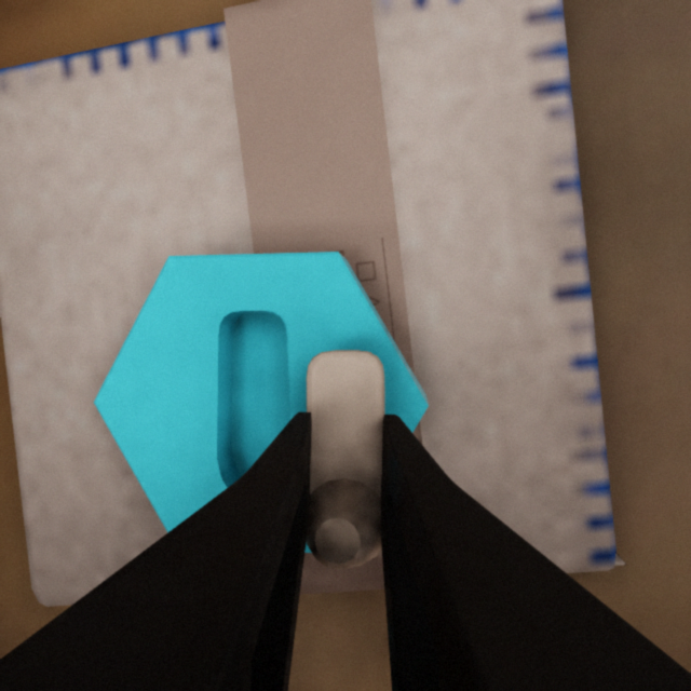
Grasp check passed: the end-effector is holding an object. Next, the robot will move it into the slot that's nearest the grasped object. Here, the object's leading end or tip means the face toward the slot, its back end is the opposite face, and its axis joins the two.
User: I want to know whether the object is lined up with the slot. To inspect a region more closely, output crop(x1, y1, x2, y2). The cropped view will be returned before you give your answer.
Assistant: crop(160, 220, 560, 620)
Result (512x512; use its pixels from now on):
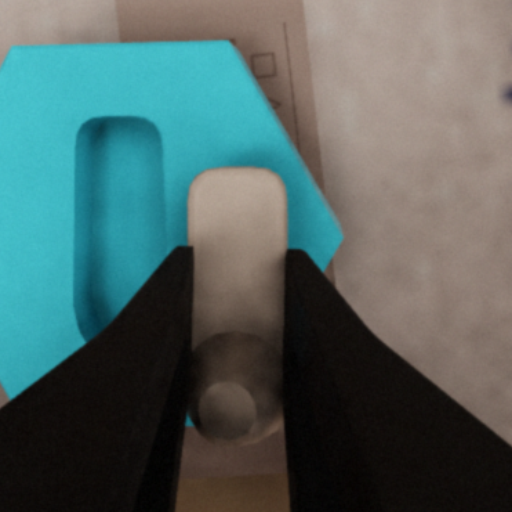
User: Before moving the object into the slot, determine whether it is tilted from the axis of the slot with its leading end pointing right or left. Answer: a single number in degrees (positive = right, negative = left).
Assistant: 0
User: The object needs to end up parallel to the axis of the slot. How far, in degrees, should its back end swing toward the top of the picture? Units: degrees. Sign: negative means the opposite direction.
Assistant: -3
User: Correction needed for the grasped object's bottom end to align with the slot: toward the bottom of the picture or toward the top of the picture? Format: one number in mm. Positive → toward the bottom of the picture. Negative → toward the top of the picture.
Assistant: -9
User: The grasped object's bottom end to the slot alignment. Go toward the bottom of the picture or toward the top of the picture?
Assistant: Up
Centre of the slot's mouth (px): (119, 236)
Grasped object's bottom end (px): (241, 295)
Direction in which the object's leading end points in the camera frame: [0.12, 0.00, 0.99]
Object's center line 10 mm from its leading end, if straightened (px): (234, 310)
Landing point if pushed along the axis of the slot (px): (246, 284)
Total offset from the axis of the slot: 27 mm
